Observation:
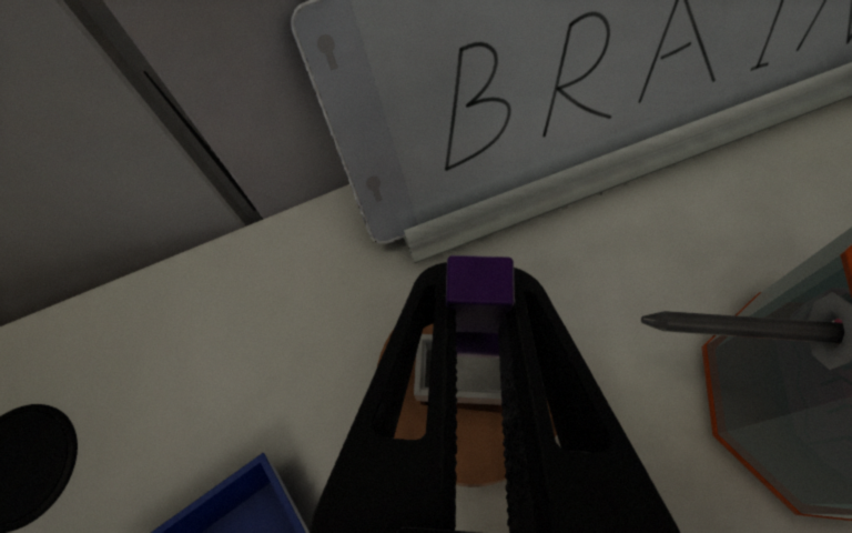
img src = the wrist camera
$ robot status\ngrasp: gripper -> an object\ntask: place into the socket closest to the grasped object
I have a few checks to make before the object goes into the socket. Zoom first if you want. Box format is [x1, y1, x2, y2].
[280, 190, 580, 490]
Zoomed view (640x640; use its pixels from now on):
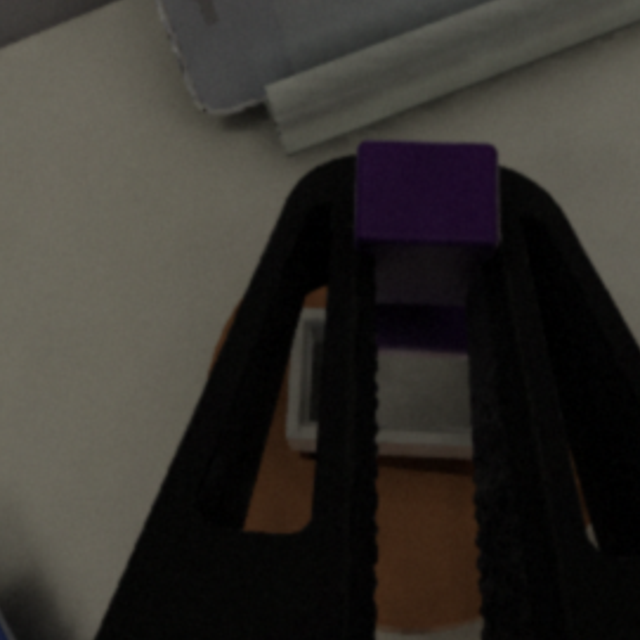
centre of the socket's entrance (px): [405, 404]
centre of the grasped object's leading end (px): [395, 392]
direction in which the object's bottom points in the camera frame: [0.04, 0.38, 0.92]
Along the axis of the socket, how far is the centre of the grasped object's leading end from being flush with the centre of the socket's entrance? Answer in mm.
Hard to tell from nearly end-on: about 2 to 24 mm. A side view would help.
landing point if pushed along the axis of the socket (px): [395, 401]
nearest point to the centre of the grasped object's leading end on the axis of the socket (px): [405, 395]
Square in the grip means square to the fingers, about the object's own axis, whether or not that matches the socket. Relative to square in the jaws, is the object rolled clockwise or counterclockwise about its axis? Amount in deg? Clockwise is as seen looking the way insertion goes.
counterclockwise, 1°
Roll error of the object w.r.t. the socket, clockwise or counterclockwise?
counterclockwise
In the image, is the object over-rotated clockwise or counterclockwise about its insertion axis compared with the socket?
counterclockwise
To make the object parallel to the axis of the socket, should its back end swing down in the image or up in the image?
up
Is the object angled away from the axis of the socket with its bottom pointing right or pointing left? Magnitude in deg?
left, 2°
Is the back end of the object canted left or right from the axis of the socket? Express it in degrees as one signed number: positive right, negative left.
+2
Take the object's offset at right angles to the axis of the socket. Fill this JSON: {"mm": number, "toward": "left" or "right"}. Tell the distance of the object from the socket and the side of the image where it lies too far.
{"mm": 2, "toward": "left"}
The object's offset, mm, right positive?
-2 mm
